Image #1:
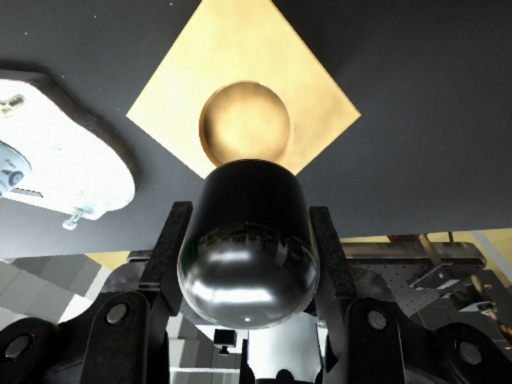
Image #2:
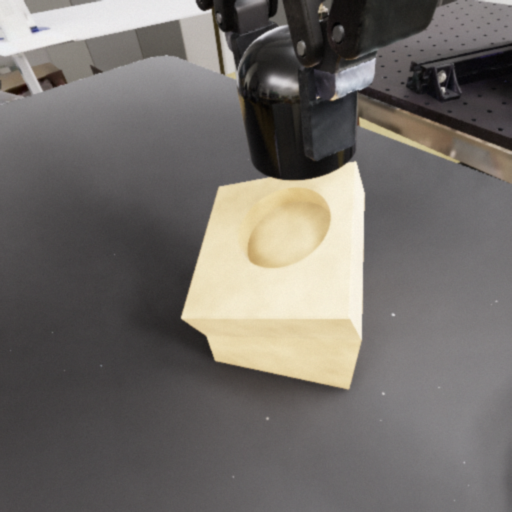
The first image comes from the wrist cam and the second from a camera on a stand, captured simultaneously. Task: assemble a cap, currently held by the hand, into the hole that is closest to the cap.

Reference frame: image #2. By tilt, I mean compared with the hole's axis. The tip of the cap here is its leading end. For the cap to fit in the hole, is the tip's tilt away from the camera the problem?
No
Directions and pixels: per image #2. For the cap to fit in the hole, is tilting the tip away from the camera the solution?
Yes
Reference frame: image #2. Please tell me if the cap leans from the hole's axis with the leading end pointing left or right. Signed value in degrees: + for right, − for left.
-15
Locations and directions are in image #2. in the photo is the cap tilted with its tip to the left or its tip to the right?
left
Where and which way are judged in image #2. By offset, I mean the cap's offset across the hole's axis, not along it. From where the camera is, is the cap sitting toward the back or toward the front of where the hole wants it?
back
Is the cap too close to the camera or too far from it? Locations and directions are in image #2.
Too far
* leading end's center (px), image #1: (251, 204)
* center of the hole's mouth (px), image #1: (246, 133)
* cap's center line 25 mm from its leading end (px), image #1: (250, 245)
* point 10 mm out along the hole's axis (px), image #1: (245, 136)
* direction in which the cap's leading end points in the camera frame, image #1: [0.01, -0.64, 0.77]
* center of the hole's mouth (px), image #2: (282, 225)
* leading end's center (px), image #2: (302, 148)
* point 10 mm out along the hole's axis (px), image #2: (275, 214)
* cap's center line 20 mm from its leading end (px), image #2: (298, 110)
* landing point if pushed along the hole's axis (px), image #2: (318, 188)
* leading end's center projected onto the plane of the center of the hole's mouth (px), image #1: (252, 181)
